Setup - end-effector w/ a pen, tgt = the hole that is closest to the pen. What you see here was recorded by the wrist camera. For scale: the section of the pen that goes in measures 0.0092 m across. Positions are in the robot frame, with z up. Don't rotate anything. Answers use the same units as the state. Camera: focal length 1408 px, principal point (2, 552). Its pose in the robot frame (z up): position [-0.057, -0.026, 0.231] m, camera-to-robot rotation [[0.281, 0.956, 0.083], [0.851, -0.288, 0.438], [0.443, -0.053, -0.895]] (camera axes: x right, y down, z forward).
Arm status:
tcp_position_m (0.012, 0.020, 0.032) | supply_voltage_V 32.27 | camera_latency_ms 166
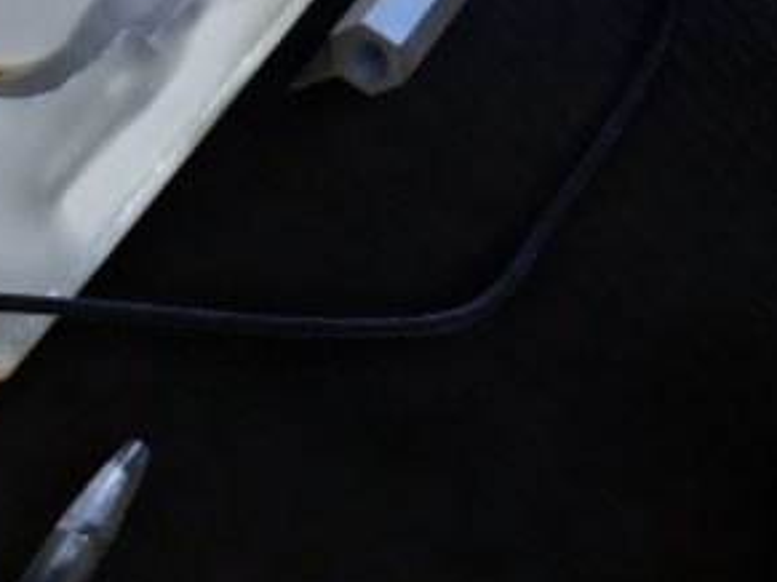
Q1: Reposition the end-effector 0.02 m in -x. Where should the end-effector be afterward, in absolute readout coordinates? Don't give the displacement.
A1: (-0.008, 0.020, 0.032)

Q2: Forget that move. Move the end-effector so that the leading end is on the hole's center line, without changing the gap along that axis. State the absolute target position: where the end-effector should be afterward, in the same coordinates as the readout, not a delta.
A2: (0.004, 0.015, 0.029)
